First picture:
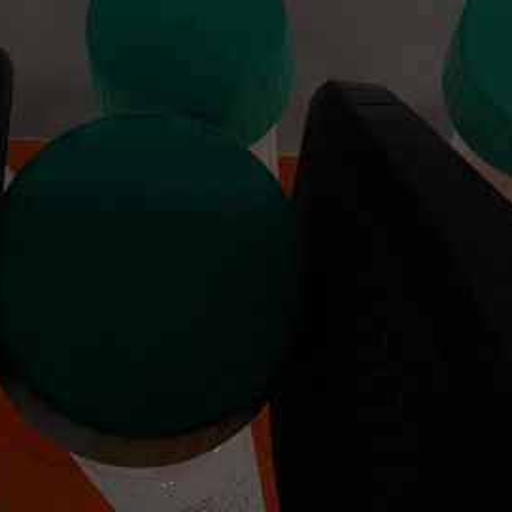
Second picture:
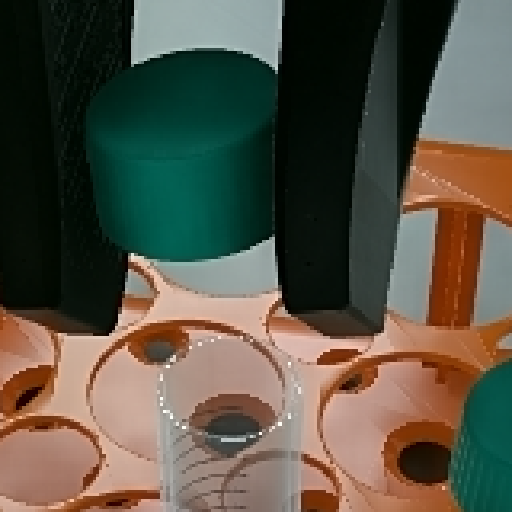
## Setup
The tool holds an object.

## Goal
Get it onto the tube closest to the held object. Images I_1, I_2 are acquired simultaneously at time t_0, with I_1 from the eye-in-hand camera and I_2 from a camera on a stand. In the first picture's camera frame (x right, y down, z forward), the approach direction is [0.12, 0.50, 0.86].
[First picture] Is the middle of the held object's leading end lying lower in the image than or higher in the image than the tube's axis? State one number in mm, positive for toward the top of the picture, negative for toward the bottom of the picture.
-0.4
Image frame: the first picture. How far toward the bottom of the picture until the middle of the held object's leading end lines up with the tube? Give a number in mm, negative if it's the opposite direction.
-0.4
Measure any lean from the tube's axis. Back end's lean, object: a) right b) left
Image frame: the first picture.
a
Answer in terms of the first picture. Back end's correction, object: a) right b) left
b
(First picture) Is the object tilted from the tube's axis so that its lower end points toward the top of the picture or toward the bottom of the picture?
Up
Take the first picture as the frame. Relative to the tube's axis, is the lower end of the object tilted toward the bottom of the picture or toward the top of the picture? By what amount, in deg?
Up, 5°
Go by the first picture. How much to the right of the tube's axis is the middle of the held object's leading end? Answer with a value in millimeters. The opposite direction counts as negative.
2.5
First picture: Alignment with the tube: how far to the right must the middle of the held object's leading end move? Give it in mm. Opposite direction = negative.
-2.5
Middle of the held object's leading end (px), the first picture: (138, 300)
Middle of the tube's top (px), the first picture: (144, 387)
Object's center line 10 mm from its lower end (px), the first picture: (146, 269)
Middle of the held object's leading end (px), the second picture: (203, 198)
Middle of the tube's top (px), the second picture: (229, 387)
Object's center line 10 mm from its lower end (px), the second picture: (186, 112)
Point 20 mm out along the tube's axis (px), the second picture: (228, 253)
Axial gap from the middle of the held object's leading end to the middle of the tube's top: 26.9 mm
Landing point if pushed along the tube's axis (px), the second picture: (207, 384)
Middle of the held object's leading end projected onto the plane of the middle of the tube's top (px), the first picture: (174, 391)
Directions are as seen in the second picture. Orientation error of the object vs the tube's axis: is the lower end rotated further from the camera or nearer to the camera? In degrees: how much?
Nearer, 6°
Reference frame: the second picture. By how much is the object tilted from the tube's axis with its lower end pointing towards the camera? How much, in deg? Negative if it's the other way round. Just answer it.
6
